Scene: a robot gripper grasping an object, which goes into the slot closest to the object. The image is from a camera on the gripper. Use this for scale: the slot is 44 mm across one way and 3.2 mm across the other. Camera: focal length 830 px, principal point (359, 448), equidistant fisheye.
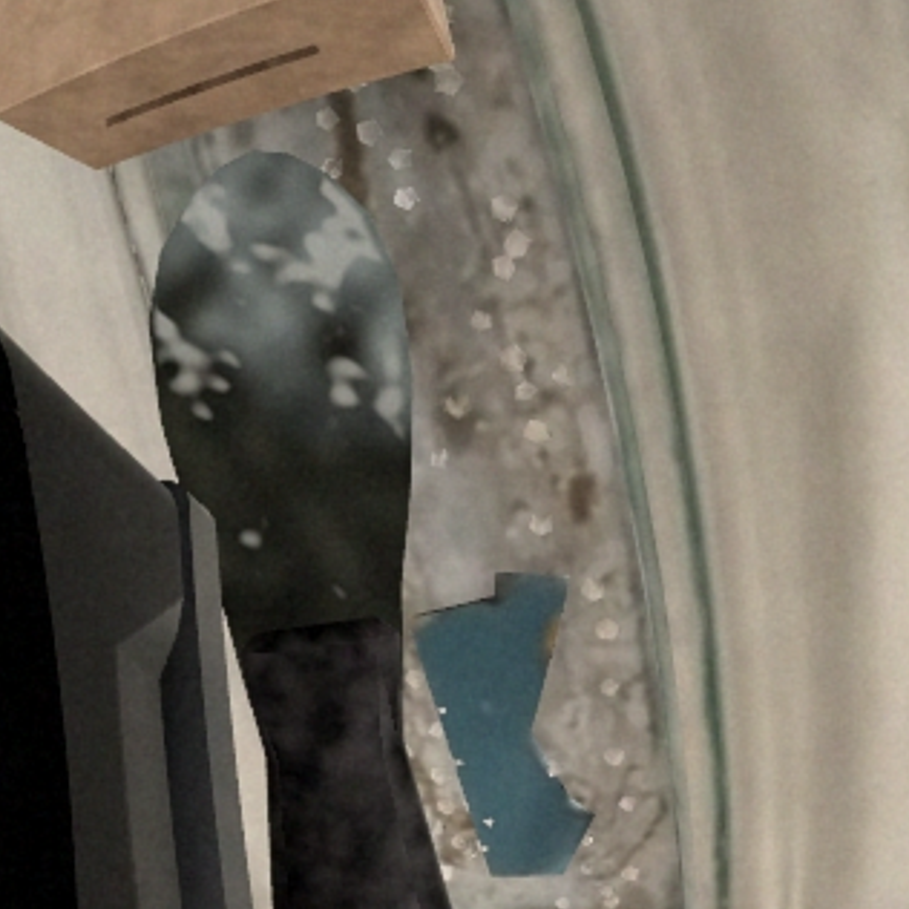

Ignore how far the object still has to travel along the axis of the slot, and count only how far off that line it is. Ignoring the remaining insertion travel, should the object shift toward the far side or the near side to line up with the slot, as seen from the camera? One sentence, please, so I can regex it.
It should shift toward the near side.
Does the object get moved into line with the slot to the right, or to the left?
left
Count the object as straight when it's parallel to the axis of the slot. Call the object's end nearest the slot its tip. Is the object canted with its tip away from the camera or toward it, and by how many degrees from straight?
Tip away from the camera, 4°
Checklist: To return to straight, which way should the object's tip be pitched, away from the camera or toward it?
The tip should be pitched 4° toward the camera.
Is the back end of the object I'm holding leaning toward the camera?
Yes.
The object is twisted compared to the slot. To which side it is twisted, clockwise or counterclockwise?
Clockwise
